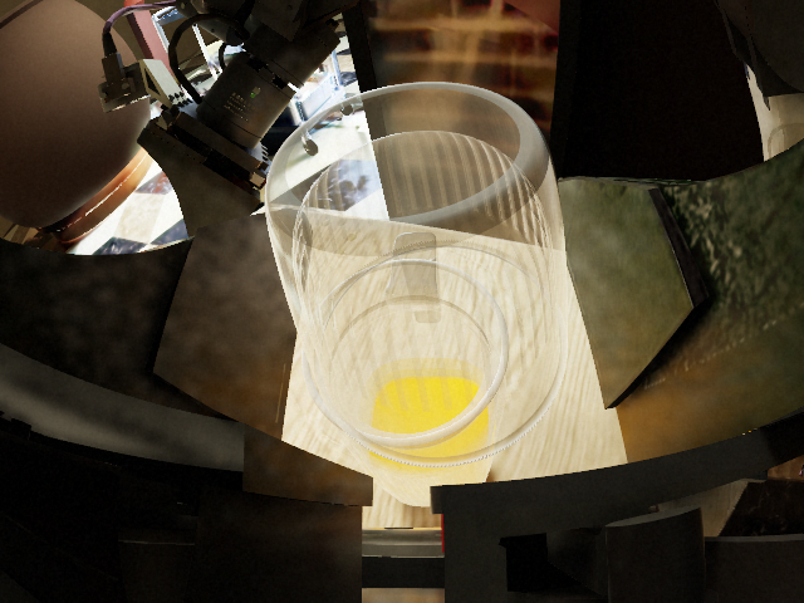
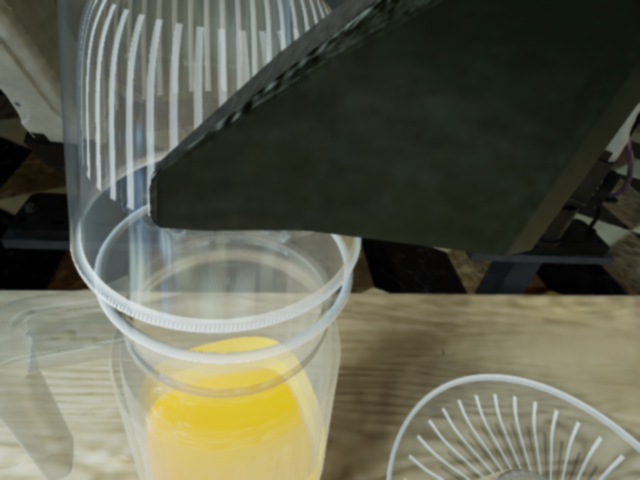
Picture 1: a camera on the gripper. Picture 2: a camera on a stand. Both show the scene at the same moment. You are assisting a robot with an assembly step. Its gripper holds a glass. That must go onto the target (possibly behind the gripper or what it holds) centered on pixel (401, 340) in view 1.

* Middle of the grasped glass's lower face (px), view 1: (438, 339)
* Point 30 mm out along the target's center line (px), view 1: (387, 291)
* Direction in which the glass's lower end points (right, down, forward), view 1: [0.17, 0.57, 0.81]
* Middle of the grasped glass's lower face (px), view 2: (226, 220)
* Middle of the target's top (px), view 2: (231, 253)
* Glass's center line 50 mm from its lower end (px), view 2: (223, 62)
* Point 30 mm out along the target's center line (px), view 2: (232, 167)
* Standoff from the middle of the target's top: 3 mm
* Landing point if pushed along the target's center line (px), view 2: (226, 226)
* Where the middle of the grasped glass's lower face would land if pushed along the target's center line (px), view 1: (438, 342)
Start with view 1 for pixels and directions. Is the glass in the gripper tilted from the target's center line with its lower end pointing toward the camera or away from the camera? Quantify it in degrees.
Toward, 1°
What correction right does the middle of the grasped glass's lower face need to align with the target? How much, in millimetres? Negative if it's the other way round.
-12
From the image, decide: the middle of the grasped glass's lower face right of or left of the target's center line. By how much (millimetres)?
Right, 12 mm
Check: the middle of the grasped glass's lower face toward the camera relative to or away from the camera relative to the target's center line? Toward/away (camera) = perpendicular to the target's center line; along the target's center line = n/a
Toward
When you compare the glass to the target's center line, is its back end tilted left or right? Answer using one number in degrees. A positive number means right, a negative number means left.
-1
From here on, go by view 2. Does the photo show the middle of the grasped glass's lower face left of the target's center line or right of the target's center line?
Left
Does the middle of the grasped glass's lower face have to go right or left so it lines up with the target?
Right
